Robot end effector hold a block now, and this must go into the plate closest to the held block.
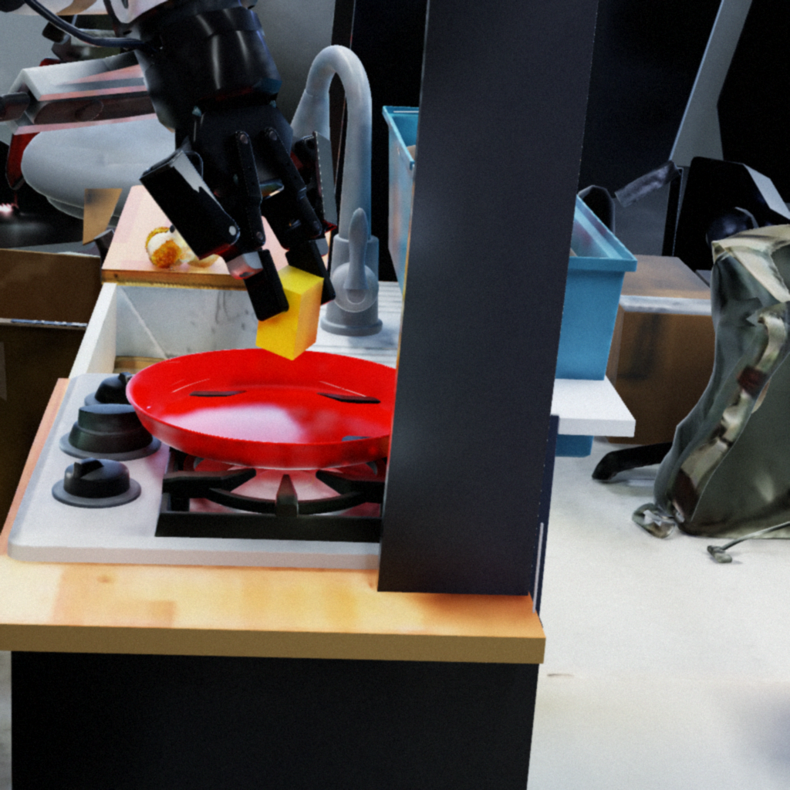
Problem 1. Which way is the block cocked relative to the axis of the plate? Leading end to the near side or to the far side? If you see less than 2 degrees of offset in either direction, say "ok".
far side
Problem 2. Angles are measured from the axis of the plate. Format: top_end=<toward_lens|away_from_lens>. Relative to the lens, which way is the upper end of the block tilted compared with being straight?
top_end=toward_lens
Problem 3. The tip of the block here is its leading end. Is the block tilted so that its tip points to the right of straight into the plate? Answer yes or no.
no
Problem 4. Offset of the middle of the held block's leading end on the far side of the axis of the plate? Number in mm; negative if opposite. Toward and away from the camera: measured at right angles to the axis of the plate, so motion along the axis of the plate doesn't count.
-2
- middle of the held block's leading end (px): (285,344)
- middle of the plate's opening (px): (282,391)
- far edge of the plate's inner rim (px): (284,349)
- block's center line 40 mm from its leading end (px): (294,279)
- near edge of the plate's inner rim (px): (280,442)
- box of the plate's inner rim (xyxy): [130, 349, 433, 442]
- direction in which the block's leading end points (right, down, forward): [-0.14, 0.93, 0.35]
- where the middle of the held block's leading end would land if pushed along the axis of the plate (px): (283,393)
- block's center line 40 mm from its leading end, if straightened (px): (289,277)
